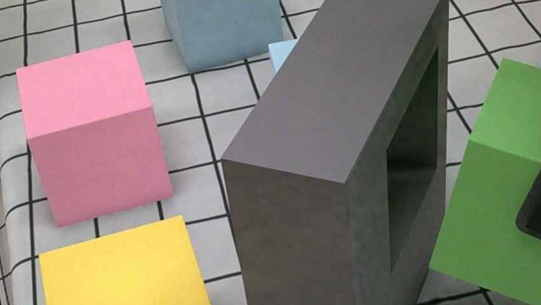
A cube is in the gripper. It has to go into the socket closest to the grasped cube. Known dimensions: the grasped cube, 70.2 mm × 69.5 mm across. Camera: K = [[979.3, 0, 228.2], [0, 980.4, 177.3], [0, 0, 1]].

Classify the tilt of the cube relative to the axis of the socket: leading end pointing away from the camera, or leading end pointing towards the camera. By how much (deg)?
8 degrees towards

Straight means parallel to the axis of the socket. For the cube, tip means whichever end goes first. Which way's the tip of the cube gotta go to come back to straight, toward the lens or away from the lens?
Away

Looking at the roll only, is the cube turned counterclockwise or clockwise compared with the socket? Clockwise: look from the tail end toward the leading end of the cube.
clockwise

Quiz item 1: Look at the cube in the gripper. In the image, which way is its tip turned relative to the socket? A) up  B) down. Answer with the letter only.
A

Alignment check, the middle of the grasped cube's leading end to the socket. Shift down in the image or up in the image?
down

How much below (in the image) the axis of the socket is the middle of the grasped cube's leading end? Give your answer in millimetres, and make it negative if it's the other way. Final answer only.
-3.6
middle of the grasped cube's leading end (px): [466, 161]
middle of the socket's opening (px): [414, 160]
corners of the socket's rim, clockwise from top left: [438, 44], [437, 168], [390, 275], [386, 150]
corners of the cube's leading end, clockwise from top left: [503, 56], [464, 179], [427, 268], [468, 138]
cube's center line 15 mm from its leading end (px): [500, 172]
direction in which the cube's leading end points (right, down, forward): [-0.91, -0.32, 0.26]
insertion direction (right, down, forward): [-0.90, -0.19, 0.39]
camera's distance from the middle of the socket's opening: 43.8 cm
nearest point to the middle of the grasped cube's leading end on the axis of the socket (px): [463, 169]
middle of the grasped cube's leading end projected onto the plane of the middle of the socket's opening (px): [417, 152]
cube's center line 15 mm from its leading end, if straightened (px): [500, 168]
